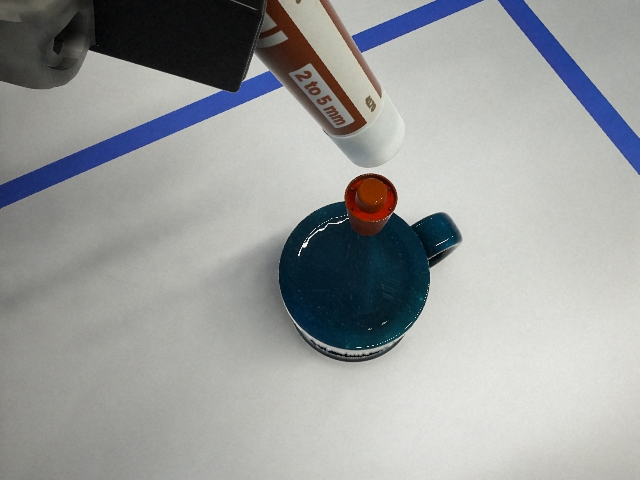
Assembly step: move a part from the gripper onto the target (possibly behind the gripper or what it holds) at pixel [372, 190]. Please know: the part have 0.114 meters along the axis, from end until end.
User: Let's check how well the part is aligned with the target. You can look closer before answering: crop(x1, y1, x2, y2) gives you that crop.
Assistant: crop(300, 60, 480, 240)
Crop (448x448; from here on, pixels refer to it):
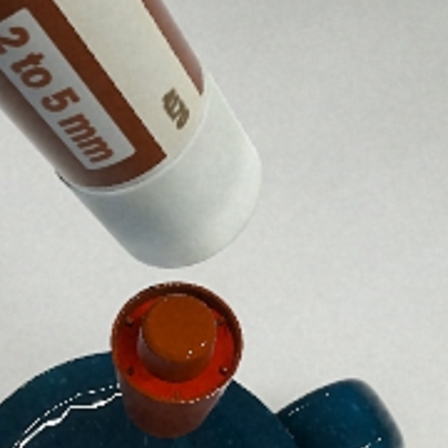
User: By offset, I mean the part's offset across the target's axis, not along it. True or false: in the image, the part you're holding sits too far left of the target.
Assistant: True
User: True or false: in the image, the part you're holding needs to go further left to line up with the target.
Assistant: False
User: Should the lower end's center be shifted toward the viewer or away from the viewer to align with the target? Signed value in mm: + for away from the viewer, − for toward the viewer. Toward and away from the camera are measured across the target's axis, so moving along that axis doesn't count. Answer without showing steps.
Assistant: -3
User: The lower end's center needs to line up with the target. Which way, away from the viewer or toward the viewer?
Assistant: toward
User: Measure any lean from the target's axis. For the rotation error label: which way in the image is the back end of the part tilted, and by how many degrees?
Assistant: Left, 27°
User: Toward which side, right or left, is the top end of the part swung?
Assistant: left
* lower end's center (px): (187, 198)
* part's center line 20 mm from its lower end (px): (109, 94)
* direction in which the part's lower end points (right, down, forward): [0.49, 0.31, 0.81]
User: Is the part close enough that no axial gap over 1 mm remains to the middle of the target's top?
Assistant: no
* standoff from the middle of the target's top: 27 mm
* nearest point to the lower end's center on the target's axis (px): (198, 224)
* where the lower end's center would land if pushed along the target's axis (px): (170, 302)
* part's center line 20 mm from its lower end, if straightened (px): (205, 85)
